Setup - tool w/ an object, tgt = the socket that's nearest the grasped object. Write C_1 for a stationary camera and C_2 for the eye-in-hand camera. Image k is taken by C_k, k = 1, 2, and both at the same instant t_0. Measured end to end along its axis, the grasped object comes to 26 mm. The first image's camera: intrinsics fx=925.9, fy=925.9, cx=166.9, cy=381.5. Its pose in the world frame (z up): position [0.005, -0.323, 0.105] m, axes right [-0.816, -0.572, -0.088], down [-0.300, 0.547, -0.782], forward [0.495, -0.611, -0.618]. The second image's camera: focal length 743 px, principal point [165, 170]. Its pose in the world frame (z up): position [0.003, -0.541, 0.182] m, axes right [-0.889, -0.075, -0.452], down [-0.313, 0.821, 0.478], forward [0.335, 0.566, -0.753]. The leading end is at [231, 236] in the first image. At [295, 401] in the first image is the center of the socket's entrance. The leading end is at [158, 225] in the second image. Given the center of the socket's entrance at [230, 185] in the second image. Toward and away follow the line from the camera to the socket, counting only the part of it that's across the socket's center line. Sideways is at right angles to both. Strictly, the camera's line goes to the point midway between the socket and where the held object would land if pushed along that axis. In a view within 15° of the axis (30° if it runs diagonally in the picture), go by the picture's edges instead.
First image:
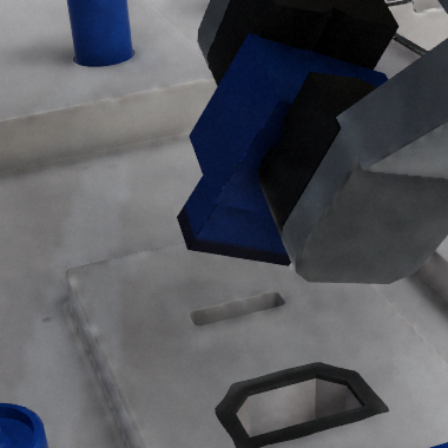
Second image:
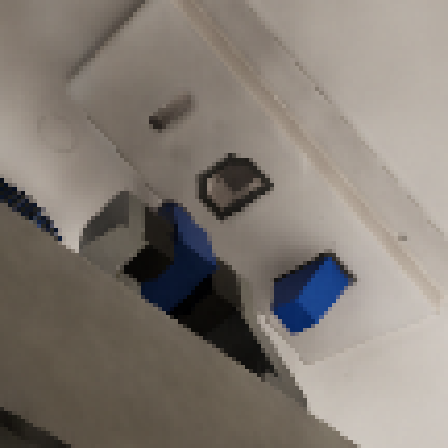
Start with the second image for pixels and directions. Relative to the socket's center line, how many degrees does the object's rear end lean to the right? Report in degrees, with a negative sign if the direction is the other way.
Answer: 24
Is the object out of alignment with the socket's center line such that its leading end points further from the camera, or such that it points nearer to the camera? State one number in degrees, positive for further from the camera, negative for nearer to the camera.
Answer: 22
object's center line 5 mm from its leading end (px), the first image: [249, 210]
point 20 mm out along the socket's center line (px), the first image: [295, 289]
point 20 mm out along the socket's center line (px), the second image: [201, 222]
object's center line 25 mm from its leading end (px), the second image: [167, 280]
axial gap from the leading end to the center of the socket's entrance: 26.3 mm
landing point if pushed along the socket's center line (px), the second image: [200, 177]
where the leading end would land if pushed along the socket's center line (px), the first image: [239, 385]
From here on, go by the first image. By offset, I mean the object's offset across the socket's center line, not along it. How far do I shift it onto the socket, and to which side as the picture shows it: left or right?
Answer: 8.5 mm to the right
